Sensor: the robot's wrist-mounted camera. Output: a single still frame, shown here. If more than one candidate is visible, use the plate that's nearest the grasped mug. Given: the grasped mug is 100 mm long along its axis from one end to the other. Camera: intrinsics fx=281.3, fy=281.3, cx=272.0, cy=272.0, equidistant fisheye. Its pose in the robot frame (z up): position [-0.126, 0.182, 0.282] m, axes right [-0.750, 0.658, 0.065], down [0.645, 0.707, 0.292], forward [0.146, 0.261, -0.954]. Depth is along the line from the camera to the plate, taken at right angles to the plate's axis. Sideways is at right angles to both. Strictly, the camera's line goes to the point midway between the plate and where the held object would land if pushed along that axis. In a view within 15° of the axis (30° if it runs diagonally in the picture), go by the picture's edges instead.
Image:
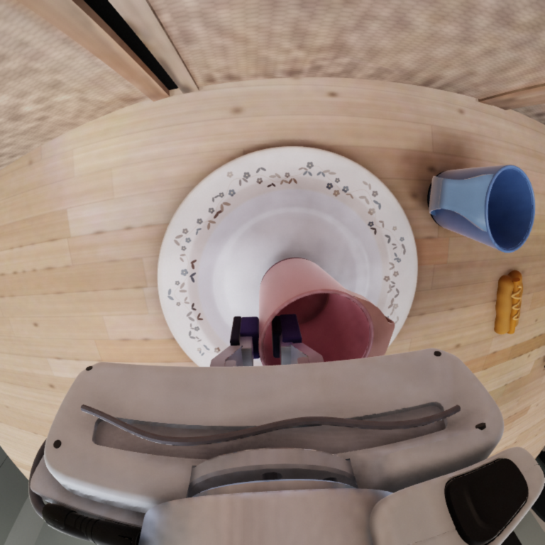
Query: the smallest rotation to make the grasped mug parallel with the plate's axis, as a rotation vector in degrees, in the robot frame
[0, 1, 0]
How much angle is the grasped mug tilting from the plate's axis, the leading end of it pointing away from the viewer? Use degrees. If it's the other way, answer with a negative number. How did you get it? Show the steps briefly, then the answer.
If it were straight, the grasped mug would be seen about 22° from end-on
It's seen about 22° from end-on
Its tail end leans 22 - 22 = 0°
So: 0
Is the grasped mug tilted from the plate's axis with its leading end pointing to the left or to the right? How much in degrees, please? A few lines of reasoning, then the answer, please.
Leading end at [294, 291]
50 mm back along its center line: [304, 313]
If it were straight, that would be at [303, 313]
The difference has a component of 1.4 px to the right
At about 1.29 px/mm, that's 1.4 / 1.29 = 1.1 mm
Its tail end leans asin(1.1 / 50) = 1° that way, so its leading end points to the left
So: 1 degree left
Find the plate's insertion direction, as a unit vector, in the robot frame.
[0.00, 0.00, -1.00]
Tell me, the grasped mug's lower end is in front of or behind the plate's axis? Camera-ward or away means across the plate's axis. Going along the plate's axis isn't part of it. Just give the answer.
in front
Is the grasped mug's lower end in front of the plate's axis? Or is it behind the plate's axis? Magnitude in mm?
2.9 mm in front
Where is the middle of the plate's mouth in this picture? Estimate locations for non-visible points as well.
[294, 291]
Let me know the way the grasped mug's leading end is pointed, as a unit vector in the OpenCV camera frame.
[-0.08, -0.28, 0.96]
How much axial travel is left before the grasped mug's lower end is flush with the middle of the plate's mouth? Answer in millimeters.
Unclear at this size: about 0 to 27 mm. A closer look would settle it.
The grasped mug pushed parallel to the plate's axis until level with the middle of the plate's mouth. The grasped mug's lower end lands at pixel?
[293, 288]
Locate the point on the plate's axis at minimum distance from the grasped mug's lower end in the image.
[295, 293]
